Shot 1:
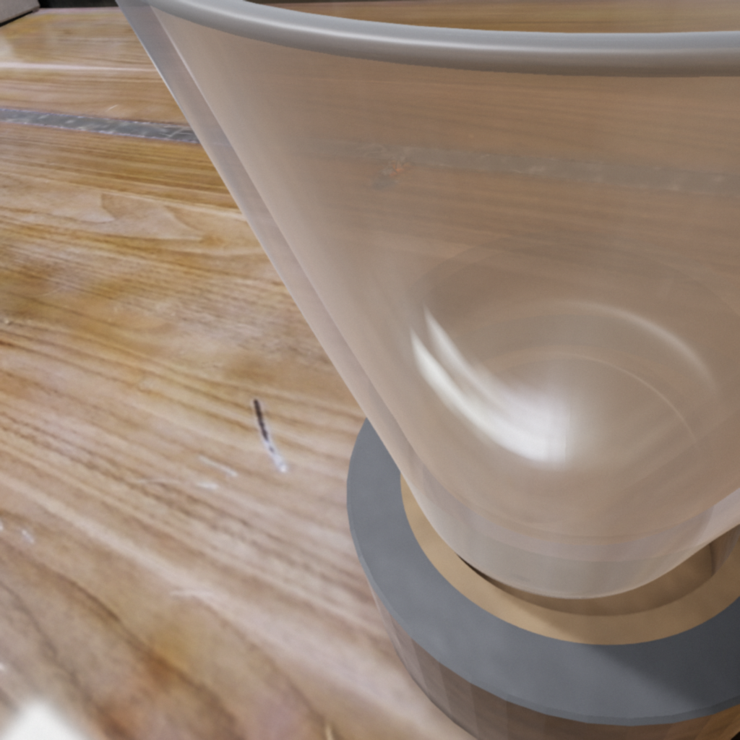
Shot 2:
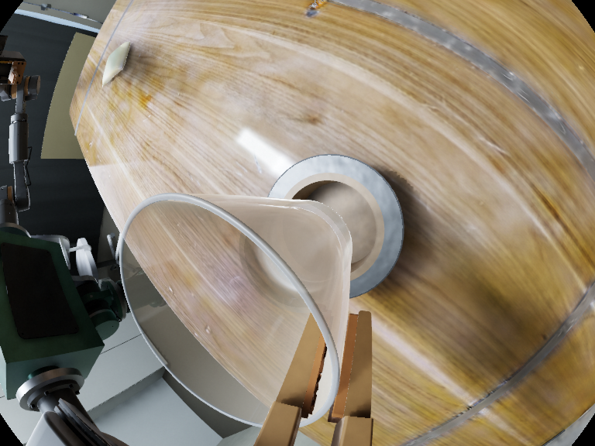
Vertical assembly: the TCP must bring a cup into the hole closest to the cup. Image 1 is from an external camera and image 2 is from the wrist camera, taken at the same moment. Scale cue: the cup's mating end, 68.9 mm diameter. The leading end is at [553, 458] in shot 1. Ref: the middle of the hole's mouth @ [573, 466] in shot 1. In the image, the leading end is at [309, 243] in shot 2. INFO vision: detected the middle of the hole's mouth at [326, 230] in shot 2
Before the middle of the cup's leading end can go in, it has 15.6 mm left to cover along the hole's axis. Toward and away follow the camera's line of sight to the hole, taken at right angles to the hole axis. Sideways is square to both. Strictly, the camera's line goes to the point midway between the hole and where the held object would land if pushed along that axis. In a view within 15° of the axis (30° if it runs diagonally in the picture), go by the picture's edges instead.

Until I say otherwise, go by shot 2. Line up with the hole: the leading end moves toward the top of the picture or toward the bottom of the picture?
up
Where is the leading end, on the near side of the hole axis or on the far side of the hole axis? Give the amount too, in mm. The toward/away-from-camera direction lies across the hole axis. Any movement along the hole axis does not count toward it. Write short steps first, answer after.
Shot 2: leading end at [309, 243], hole at [326, 230]
Shot 1: leading end at [553, 458], hole at [573, 466]
Let g be the gap along the axis, d the offset away from shot 2's camera, and s the offset downward in shot 2
s ≈ 2.5 mm
In shot 2 it looks 14.8 mm out along the axis: 0.32 g + 0.95 d - 0.02 s = 14.8
In shot 1 it looks 1.0 mm out along the axis: 0.58 g - 0.66 d - 0.48 s = 1.0
Solving: g = 15.6 mm, d = 10.4 mm
Answer: 10.4 mm to the far side
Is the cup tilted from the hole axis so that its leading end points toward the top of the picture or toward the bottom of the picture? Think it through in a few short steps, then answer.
Leading end at [309, 243]
50 mm back along its center line: [274, 273]
If it were straight, that would be at [272, 263]
The difference has a component of 10.0 px toward the bottom of the picture
At about 2.03 px/mm, that's 10.0 / 2.03 = 4.9 mm
Its tail end leans asin(4.9 / 50) = 6° that way, so its leading end points toward the top of the picture
Answer: up
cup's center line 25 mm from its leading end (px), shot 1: [565, 386]
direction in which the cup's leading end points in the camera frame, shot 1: [0.14, 0.62, 0.77]
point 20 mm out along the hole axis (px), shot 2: [318, 234]
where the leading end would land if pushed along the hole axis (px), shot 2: [316, 239]
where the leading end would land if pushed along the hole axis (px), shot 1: [550, 498]
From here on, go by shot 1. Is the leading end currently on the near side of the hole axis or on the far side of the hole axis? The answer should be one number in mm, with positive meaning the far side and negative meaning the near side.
-9.8
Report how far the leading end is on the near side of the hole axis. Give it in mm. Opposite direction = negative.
9.8
